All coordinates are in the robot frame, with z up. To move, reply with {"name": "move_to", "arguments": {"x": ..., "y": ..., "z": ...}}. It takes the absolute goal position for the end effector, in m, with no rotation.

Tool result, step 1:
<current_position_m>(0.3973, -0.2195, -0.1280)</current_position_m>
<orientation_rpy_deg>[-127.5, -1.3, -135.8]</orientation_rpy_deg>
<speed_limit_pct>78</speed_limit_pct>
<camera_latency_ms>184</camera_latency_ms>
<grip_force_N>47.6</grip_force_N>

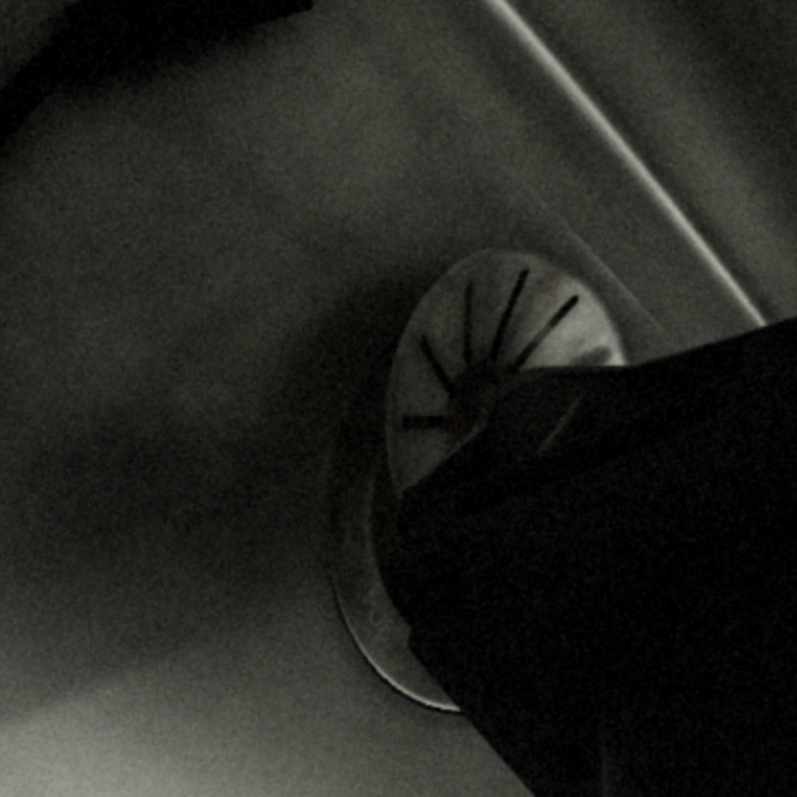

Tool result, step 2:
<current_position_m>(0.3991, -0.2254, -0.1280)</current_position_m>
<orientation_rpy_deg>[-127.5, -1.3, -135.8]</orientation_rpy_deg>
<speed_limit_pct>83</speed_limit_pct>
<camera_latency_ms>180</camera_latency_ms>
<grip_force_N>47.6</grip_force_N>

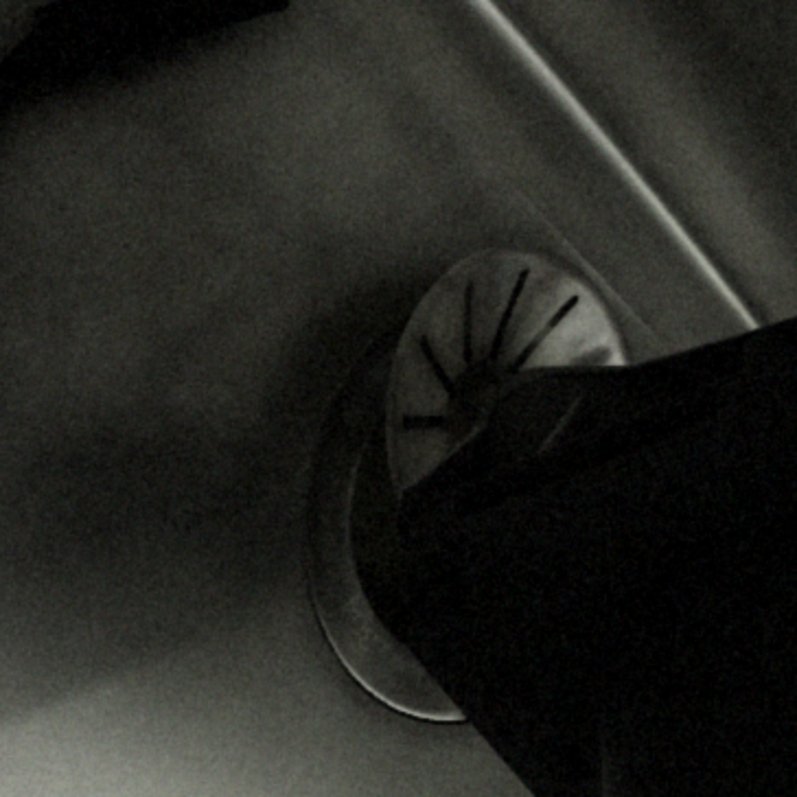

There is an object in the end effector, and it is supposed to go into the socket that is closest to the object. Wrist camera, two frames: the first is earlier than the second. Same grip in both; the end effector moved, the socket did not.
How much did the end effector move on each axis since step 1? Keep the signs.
(0.0018, -0.0059, 0.0000)
